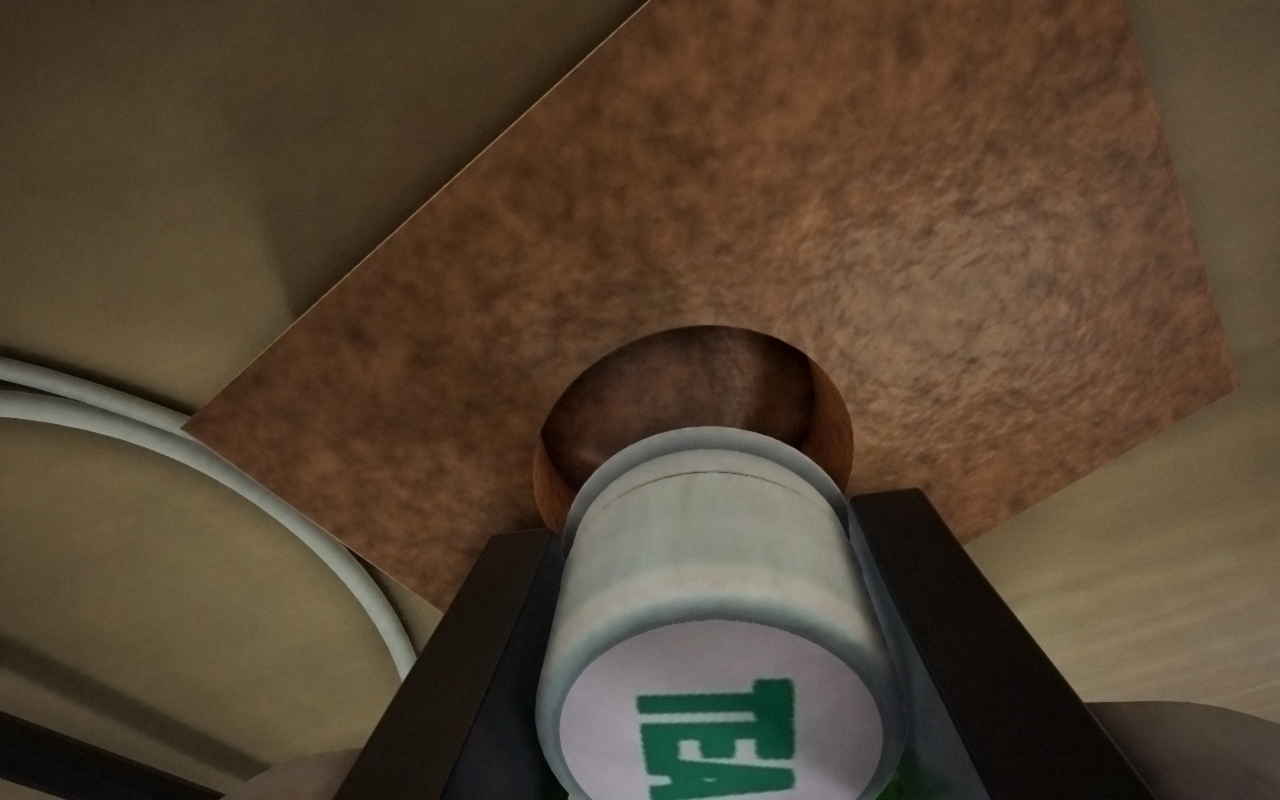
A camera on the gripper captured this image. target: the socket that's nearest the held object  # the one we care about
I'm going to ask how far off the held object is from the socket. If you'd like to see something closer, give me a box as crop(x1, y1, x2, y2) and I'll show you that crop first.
crop(290, 70, 1020, 800)
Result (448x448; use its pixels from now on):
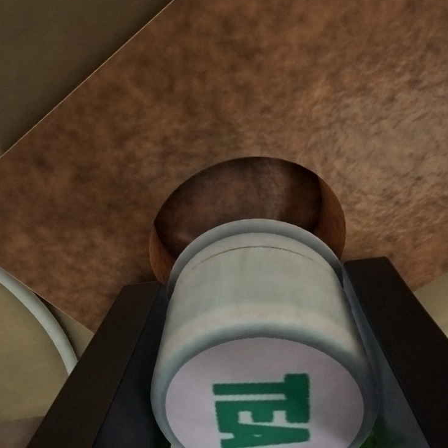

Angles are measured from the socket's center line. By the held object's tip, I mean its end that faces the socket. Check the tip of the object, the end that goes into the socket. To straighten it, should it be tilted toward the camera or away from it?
Toward the camera

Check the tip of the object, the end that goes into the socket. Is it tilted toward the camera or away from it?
Away from it

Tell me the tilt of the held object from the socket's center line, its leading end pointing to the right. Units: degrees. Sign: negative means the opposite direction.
7

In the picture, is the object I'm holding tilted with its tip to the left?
No

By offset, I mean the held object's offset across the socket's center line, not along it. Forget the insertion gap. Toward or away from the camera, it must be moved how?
Toward the camera

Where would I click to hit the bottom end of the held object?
(256, 298)

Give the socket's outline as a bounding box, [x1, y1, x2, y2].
[149, 156, 345, 321]

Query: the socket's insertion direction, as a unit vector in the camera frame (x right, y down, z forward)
[-0.09, -0.47, 0.88]

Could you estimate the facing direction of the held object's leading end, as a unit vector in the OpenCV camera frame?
[0.06, -0.40, 0.92]

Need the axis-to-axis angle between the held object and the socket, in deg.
10 degrees
